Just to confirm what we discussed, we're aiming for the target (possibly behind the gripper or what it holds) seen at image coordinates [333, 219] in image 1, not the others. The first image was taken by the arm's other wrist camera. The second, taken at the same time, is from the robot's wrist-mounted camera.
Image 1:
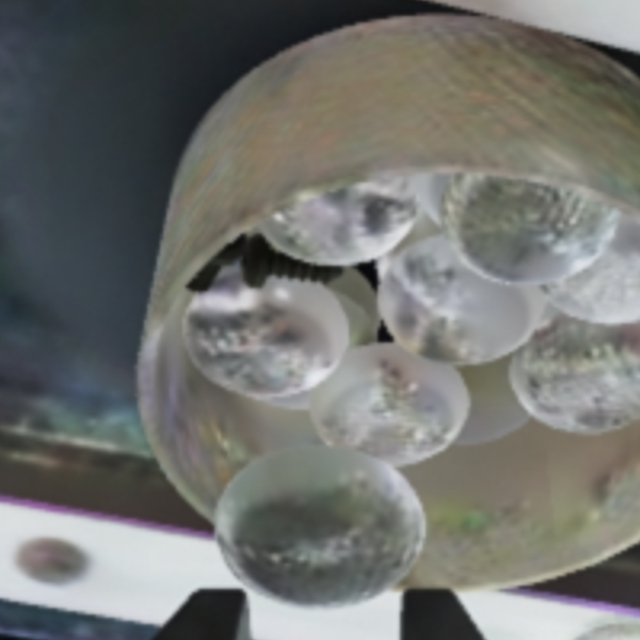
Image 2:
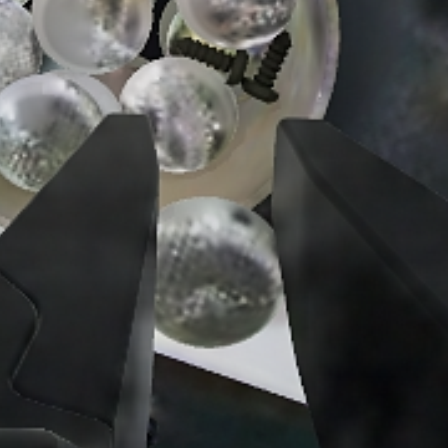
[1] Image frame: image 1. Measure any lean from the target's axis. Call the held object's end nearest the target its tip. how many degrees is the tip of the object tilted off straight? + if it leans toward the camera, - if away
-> -5°
